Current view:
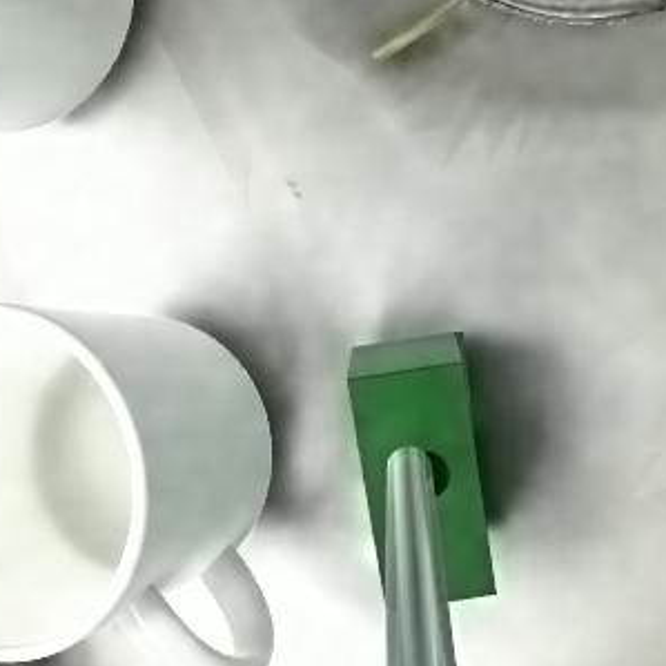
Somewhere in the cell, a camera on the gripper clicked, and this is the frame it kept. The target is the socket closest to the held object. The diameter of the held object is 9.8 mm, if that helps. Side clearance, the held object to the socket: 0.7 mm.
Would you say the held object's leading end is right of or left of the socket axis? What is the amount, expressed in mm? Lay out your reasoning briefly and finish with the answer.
Leading end at (409, 468), socket at (424, 475)
Gap along the axis ≈ 3.8 mm
Pushed straight in, it lands at (408, 464)
Its miss has a component of 15.3 px left
Scale that way ≈ 4.52 px/mm
Offset = 15.3 / 4.52 = 3.4 mm
Final answer: 3.4 mm left
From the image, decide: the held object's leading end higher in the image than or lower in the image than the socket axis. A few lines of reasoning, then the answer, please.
Leading end at (409, 468), socket at (424, 475)
Gap along the axis ≈ 3.8 mm
Pushed straight in, it lands at (408, 464)
Its miss has a component of 12.1 px up in the image
Scale that way ≈ 4.38 px/mm
Offset = 12.1 / 4.38 = 2.8 mm
Final answer: higher
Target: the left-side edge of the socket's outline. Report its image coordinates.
(399, 476)
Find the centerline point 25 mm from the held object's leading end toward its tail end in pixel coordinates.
(411, 500)
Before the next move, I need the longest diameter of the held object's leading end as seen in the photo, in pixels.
45
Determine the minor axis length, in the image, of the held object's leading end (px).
43
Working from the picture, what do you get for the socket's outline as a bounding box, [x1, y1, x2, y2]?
[399, 451, 449, 500]
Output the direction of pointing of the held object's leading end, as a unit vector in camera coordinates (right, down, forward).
[-0.11, -0.27, 0.96]
